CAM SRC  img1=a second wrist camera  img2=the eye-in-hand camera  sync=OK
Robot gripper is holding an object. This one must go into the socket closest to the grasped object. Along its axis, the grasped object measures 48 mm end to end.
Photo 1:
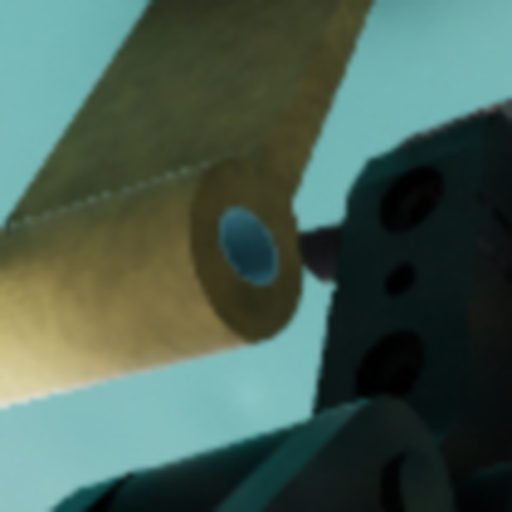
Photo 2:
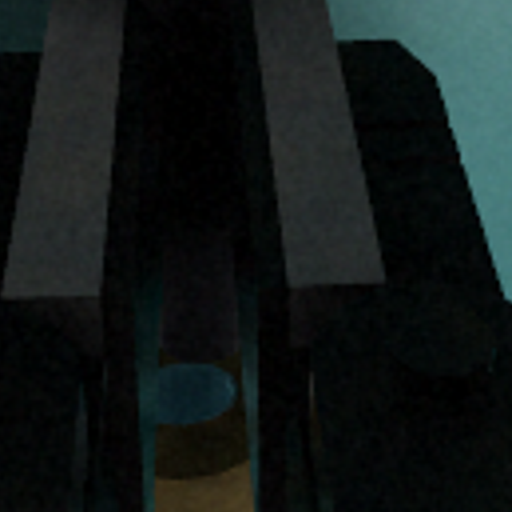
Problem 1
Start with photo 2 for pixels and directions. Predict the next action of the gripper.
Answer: Tilt the object's rear end 3.2° away from the camera, pivoting on its leading end. Move the object 1.6 mm left and 2.2 mm away from the camera. Then push it straight in.
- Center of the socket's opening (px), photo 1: (249,246)
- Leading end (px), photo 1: (318,257)
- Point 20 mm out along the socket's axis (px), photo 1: (408,202)
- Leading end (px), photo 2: (200,341)
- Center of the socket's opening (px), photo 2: (183,393)
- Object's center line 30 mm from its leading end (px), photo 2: (190,54)
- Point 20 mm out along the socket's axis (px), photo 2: (173,216)
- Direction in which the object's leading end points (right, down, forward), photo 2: [0.00, 0.78, 0.62]
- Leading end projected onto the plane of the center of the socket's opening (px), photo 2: (203,411)
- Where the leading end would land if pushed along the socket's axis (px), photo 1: (254,274)
